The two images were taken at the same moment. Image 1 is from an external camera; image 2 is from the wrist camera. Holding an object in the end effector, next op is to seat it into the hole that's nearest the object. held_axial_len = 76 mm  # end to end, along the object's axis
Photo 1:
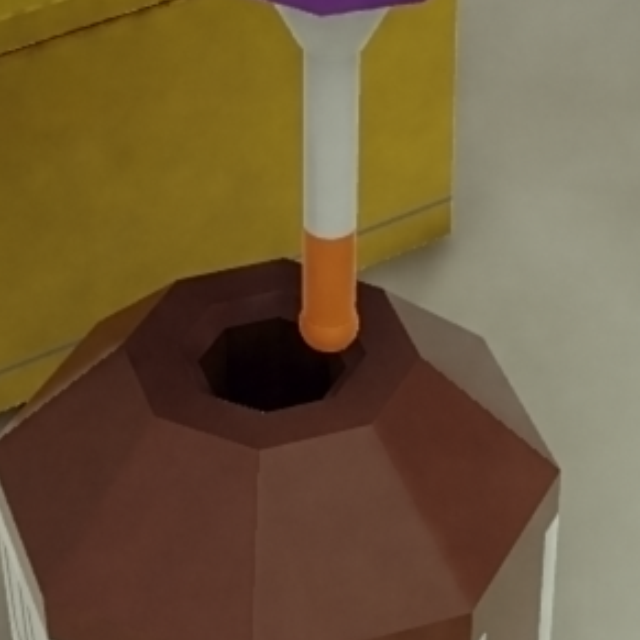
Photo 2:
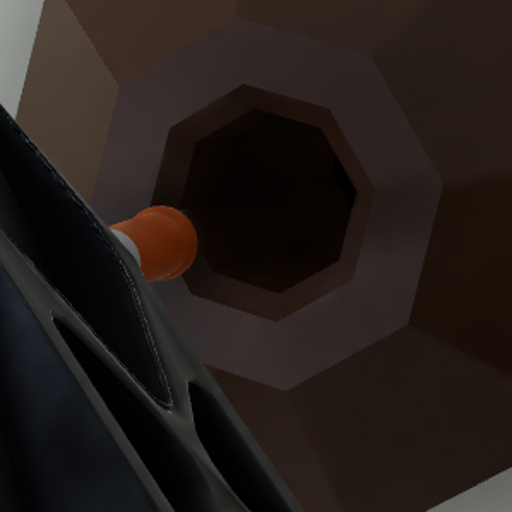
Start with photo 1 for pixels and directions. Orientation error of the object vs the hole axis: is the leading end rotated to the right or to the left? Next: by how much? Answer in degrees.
1° left
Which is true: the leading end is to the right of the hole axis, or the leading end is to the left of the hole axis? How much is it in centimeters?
0.45 cm right
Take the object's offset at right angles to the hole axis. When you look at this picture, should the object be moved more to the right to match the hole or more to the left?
left
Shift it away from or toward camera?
Away
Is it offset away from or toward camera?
Toward
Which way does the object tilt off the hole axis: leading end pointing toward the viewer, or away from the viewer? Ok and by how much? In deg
1° toward
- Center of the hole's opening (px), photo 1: (271, 350)
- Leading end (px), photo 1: (328, 345)
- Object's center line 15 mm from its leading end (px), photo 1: (330, 190)
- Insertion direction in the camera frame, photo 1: [-0.07, 0.72, 0.69]
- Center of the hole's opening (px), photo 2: (259, 202)
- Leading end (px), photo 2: (172, 238)
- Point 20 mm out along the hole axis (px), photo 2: (157, 229)
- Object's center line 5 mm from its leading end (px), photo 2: (146, 248)
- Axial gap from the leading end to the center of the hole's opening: 0.29 cm
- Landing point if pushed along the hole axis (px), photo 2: (186, 234)
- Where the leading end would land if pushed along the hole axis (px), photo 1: (329, 373)
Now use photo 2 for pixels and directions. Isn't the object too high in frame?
No
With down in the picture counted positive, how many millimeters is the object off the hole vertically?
0.7 mm
